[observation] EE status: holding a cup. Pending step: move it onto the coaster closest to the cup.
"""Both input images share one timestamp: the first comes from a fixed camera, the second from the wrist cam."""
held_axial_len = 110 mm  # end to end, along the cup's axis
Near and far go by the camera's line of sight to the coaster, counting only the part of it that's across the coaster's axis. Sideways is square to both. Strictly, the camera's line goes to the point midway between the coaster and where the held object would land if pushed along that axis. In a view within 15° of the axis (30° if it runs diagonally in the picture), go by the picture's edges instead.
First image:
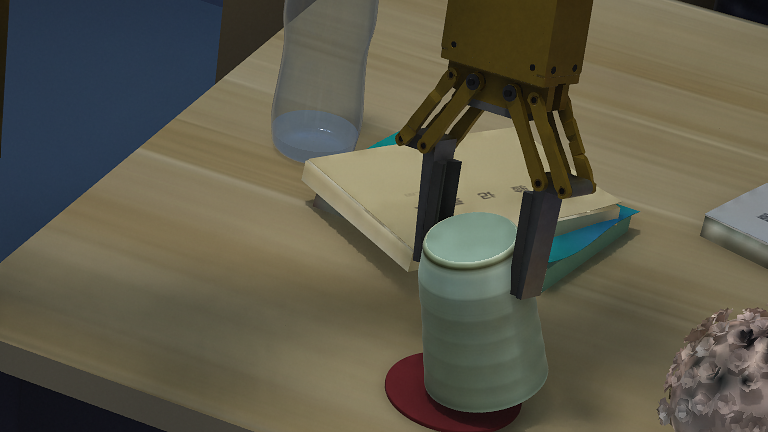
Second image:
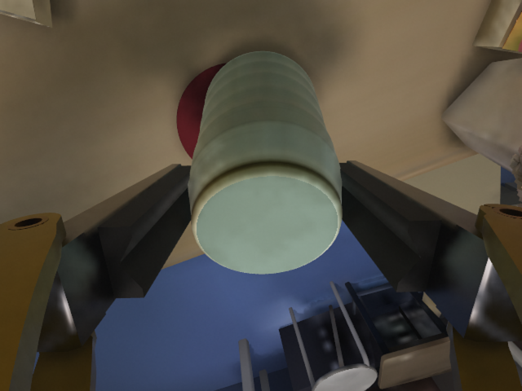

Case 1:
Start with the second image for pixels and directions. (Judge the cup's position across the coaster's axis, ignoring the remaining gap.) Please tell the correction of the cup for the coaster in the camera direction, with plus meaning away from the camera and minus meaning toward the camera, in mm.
+5 mm
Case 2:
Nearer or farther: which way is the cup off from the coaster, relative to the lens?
Nearer
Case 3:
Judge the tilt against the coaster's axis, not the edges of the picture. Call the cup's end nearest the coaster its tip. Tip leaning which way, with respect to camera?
Toward the camera.
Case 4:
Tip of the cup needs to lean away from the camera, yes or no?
Yes
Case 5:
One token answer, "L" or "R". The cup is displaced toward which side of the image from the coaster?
R
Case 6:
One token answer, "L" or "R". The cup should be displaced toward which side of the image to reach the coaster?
L
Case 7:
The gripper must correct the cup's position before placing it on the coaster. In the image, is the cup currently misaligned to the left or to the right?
To the right
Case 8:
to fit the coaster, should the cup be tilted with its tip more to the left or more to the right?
left
